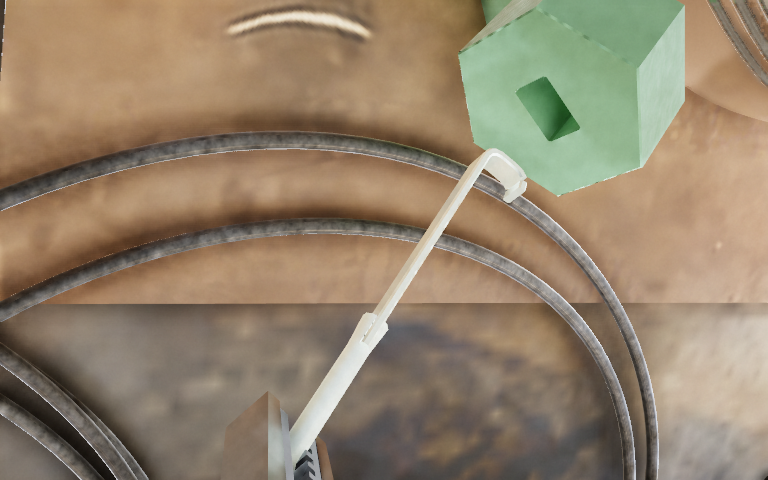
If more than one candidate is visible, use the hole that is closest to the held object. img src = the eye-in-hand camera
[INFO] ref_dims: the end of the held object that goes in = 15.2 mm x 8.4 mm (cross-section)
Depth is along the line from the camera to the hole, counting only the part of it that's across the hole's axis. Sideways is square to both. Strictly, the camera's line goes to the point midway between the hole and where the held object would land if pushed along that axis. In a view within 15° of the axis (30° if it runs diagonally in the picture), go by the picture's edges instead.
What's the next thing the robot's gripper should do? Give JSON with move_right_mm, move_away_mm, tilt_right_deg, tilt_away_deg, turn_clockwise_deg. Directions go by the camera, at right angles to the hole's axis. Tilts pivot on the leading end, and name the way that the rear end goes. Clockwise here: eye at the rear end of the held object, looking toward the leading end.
{"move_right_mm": -0.6, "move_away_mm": 2.1, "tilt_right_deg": -6, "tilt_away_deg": -3, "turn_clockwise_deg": 13}
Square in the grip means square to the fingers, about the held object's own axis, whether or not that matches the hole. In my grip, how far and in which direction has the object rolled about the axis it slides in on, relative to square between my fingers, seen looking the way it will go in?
15° counterclockwise
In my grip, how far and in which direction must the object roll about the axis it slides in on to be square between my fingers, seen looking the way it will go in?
15° clockwise
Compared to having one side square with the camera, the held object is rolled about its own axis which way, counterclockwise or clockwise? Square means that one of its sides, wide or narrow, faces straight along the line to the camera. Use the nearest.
Clockwise
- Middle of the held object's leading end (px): [504, 165]
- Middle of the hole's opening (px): [547, 109]
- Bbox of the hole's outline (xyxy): [513, 75, 581, 142]
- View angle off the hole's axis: 40°
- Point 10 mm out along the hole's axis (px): [532, 127]
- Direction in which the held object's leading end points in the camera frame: [0.48, -0.69, 0.55]
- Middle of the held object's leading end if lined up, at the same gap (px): [499, 168]
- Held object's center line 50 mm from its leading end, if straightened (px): [410, 280]
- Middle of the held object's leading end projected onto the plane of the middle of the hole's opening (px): [552, 106]
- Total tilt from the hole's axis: 7°
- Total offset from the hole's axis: 2.2 mm
